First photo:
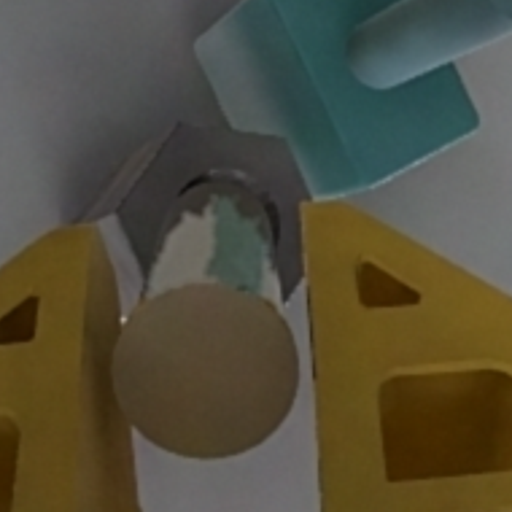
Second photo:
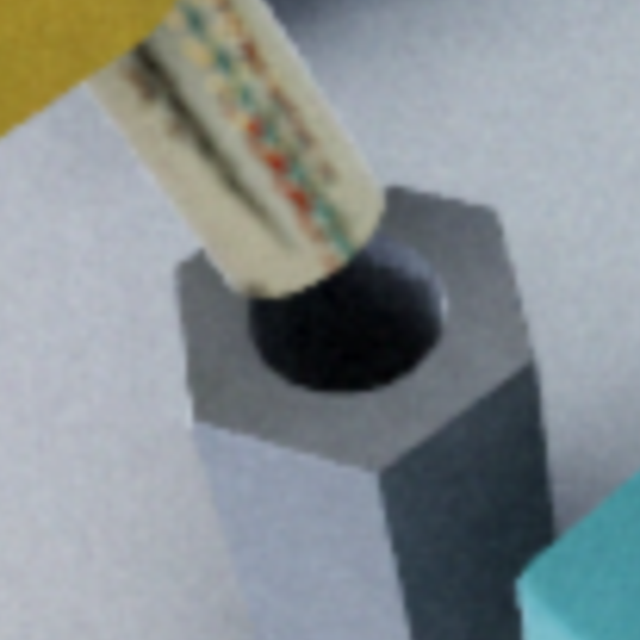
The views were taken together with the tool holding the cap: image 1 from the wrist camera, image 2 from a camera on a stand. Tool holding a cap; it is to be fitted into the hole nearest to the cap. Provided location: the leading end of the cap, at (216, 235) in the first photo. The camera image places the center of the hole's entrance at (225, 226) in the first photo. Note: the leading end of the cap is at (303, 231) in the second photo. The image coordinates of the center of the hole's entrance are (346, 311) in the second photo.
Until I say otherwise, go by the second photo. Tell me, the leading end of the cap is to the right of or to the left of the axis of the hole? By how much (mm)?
Left, 1.8 mm
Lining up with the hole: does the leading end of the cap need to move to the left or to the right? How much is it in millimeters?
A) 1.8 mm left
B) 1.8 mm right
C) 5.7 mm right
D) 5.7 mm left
B
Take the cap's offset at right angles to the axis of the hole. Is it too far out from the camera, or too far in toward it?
Too far out from the camera, 2.8 mm.
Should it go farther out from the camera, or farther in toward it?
Farther in toward the camera, 2.8 mm.
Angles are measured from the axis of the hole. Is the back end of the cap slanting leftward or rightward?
It slants leftward.
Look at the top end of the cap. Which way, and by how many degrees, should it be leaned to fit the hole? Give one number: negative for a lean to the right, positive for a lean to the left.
-19°
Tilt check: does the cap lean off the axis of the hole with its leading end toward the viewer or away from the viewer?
Toward
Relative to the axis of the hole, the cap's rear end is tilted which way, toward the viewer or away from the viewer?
Away
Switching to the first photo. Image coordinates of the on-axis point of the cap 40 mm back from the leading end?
(206, 353)
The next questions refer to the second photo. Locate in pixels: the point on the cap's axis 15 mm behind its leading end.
(192, 70)
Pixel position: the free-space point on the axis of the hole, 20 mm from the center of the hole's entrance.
(306, 119)
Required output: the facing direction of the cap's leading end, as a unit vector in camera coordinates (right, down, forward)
[0.52, 0.74, 0.42]
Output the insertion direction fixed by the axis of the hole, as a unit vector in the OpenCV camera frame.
[0.20, 0.69, 0.69]
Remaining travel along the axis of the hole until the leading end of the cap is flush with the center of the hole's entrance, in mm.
6.1 mm
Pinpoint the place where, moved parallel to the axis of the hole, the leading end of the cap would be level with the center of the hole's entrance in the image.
(315, 285)
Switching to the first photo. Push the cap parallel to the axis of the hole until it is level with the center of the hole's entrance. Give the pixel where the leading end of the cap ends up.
(202, 238)
